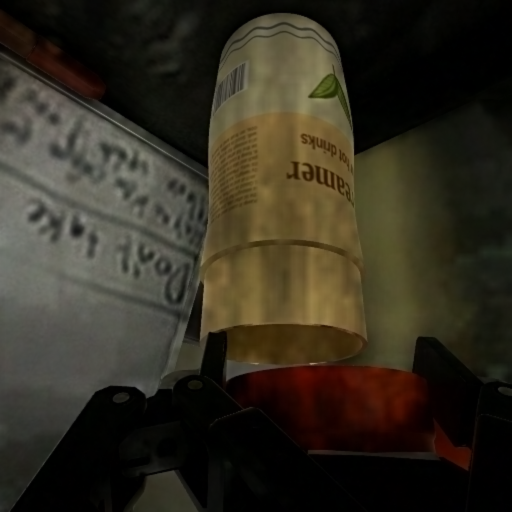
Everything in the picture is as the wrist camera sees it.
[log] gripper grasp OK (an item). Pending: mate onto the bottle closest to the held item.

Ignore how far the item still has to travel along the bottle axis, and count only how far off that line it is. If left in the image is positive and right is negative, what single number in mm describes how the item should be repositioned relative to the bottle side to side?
+15 mm
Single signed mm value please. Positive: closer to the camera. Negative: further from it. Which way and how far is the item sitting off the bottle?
6
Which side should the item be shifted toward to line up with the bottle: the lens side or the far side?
the far side
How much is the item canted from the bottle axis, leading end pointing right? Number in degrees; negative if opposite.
0
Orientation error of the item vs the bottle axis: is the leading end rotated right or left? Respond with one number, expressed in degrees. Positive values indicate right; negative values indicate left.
0
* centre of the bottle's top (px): [281, 348]
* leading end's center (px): [322, 386]
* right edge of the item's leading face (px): [425, 385]
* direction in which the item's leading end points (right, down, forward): [0.01, -0.89, 0.45]
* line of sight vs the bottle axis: 76°
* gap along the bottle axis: 16 mm
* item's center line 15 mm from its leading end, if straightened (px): [324, 429]
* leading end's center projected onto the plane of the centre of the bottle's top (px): [319, 343]
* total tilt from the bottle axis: 0°
